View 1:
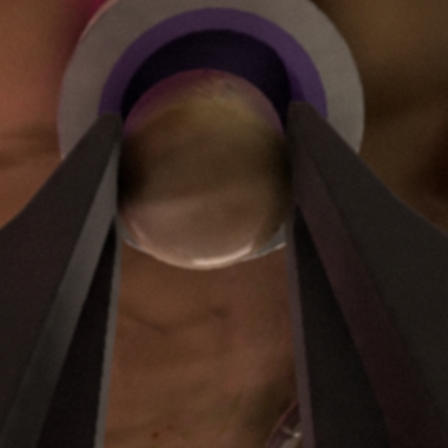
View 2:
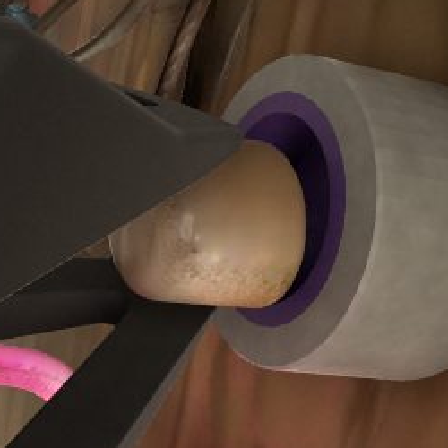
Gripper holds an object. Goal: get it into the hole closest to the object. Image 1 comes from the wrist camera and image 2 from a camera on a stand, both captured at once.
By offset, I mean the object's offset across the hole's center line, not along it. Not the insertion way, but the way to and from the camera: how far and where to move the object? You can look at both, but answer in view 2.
2.2 mm farther from the camera

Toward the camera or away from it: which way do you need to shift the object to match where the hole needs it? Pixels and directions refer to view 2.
Away

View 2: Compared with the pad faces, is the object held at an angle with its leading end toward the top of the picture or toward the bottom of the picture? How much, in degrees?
0°

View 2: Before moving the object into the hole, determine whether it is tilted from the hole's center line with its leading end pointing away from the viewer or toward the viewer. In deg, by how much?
Away, 1°

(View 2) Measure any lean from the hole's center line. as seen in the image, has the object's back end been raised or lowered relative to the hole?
it's been lowered.

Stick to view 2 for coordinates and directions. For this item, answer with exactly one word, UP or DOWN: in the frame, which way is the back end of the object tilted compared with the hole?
DOWN
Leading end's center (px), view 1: (202, 146)
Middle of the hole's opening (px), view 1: (213, 124)
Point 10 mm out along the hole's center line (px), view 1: (219, 141)
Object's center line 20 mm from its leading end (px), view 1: (203, 193)
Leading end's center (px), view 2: (260, 223)
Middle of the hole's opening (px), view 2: (268, 206)
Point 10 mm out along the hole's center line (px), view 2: (214, 197)
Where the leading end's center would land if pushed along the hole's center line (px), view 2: (273, 224)
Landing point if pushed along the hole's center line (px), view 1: (200, 142)
